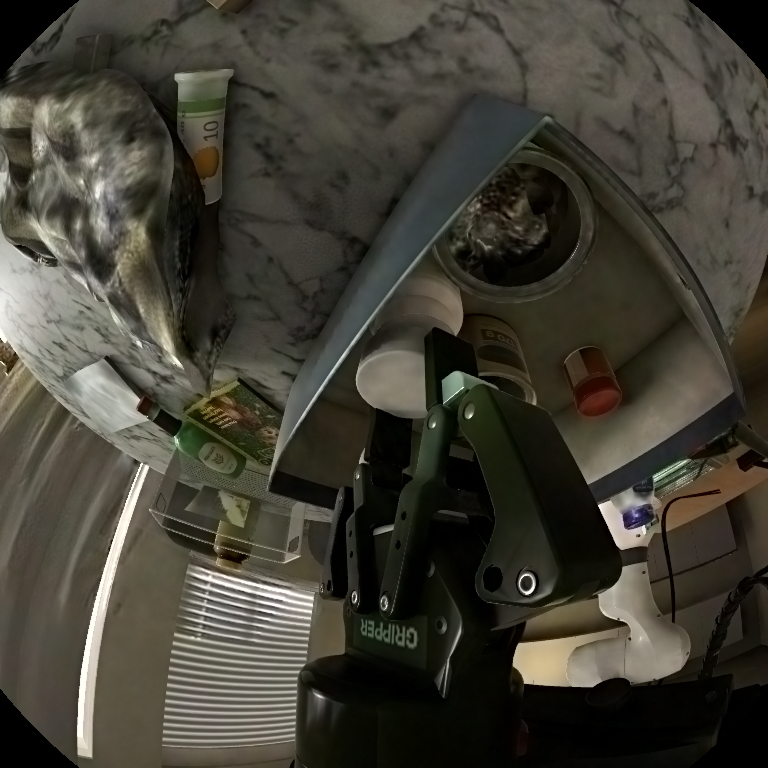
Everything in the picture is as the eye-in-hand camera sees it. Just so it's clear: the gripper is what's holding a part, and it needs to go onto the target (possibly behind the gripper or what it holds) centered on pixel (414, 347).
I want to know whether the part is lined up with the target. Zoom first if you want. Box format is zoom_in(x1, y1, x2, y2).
zoom_in(310, 270, 490, 450)
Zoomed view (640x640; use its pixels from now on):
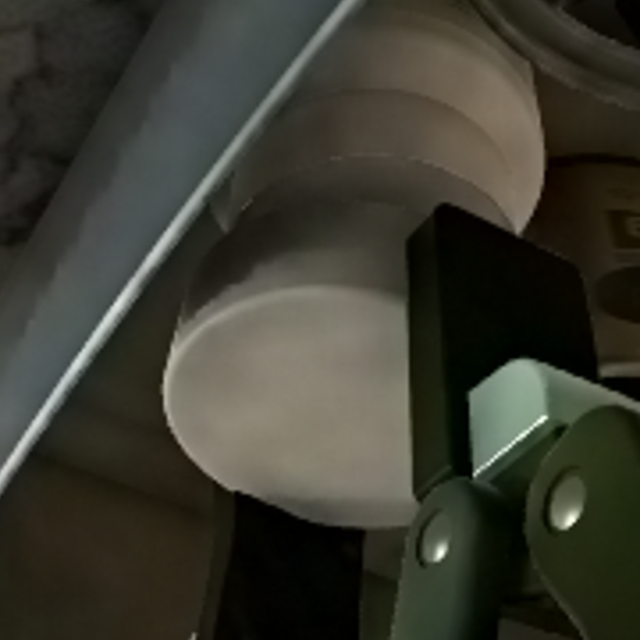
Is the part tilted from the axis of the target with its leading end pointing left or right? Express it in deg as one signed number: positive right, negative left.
4
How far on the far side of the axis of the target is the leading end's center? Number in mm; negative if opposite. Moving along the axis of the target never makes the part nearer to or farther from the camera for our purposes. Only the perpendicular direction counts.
2.9
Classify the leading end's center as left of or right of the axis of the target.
left
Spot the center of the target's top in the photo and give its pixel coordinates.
[372, 275]
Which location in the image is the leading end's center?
[358, 334]
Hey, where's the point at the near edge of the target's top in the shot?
[374, 154]
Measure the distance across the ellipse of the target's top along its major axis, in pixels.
301
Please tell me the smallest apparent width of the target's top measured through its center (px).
217
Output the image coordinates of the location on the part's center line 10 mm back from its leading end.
[351, 391]
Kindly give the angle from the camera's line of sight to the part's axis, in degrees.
47
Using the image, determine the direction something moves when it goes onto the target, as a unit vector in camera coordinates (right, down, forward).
[0.06, -0.77, 0.64]
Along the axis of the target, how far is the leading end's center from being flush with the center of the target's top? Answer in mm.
8.2 mm
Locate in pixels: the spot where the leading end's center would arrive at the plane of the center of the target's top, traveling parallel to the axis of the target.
[358, 290]
